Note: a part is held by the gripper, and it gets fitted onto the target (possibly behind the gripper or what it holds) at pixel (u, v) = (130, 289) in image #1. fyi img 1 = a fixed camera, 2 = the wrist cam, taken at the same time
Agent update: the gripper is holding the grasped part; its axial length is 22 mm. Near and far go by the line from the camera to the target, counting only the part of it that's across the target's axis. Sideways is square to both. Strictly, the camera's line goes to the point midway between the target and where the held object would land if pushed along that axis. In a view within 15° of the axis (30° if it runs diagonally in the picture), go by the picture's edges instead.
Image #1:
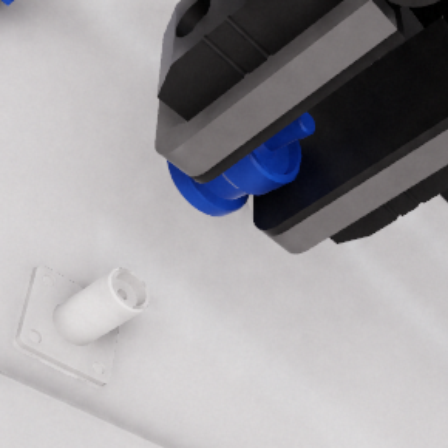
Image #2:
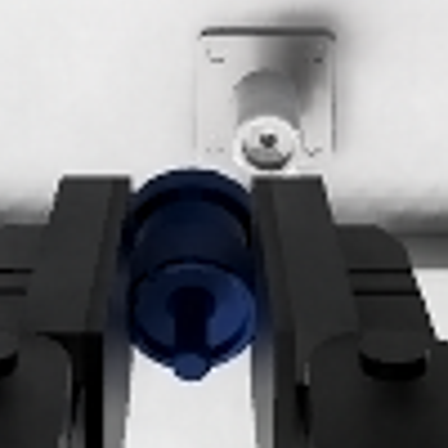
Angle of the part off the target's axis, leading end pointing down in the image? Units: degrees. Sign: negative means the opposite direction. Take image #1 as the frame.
-6
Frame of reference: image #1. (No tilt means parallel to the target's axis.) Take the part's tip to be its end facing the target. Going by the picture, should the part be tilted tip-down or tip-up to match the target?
tip-down
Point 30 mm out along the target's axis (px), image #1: (258, 209)
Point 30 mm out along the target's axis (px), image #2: (277, 267)
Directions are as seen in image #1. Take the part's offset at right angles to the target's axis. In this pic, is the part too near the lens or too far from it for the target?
Too near
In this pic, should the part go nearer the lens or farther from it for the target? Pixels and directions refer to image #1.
Farther
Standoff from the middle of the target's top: 2.7 cm
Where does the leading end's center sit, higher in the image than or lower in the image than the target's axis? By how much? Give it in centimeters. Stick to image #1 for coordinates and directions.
0.9 cm higher
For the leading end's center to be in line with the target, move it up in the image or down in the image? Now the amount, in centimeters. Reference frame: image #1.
0.9 cm down
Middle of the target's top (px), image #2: (268, 147)
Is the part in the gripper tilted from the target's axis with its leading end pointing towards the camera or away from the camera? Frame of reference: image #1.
Away
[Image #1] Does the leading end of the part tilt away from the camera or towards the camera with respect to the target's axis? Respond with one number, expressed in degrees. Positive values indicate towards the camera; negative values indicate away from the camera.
-8
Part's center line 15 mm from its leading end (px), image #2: (191, 319)
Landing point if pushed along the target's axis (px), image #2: (195, 122)
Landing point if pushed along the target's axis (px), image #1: (89, 249)
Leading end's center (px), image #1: (202, 173)
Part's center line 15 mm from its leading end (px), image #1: (273, 138)
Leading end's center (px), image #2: (191, 224)
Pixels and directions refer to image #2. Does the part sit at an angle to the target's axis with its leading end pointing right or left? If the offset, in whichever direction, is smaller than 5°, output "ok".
ok
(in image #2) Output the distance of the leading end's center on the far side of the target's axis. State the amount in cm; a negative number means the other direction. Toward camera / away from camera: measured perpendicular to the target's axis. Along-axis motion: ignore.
-0.3
